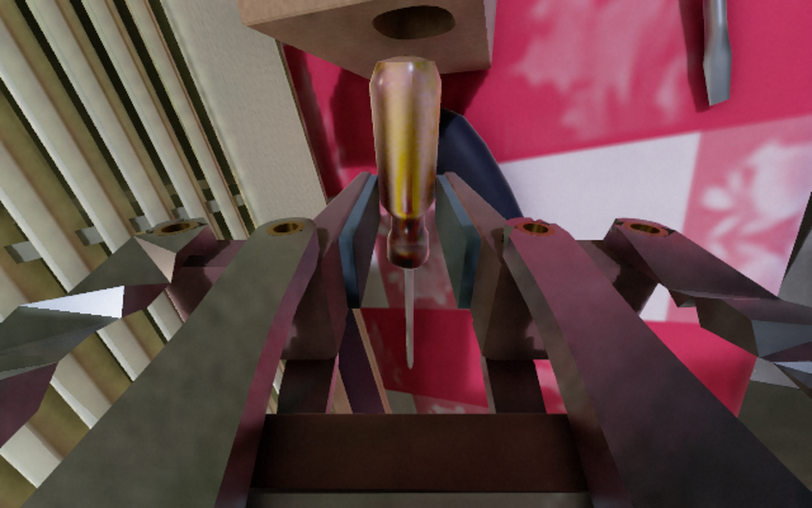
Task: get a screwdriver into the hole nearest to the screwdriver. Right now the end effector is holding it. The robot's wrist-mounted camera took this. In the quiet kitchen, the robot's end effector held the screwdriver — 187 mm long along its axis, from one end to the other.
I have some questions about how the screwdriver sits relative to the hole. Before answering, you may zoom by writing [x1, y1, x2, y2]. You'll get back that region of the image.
[180, 0, 620, 440]
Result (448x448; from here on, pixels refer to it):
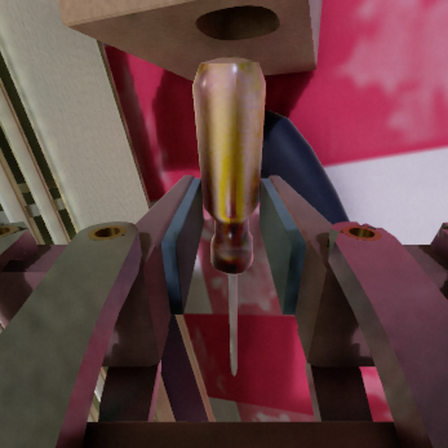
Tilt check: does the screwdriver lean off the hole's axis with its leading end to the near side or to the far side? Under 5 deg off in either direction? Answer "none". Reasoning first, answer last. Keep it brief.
If it were straight, the screwdriver would be seen about 76° from end-on
It's seen about 90° from end-on
Its rear end leans 90 - 76 = 14° to the far side, so its leading end points to the near side
Final answer: near side
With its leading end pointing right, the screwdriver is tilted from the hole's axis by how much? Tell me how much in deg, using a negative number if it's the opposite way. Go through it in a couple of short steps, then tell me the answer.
Leading end at (229, 55)
50 mm back along its center line: (231, 204)
If it were straight, that would be at (233, 215)
The difference has a component of 1.6 px left
At about 2.48 px/mm, that's 1.6 / 2.48 = 0.6 mm
Its rear end leans asin(0.6 / 50) = 1° that way, so its leading end points right
Final answer: +1
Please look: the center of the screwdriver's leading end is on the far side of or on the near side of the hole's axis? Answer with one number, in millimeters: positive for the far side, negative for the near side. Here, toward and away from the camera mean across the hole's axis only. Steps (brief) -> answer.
Leading end at (229, 55), hole at (238, 25)
Gap along the axis ≈ 6.5 mm
Pushed straight in, it lands at (228, 28)
Its miss has a component of 2.1 px to the far side
Scale that way ≈ 1.34 px/mm
Offset = 2.1 / 1.34 = 1.6 mm
Final answer: +1.6
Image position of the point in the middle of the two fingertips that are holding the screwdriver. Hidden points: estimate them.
(231, 202)
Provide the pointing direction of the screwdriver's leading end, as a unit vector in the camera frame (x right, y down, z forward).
[-0.02, -0.79, -0.61]
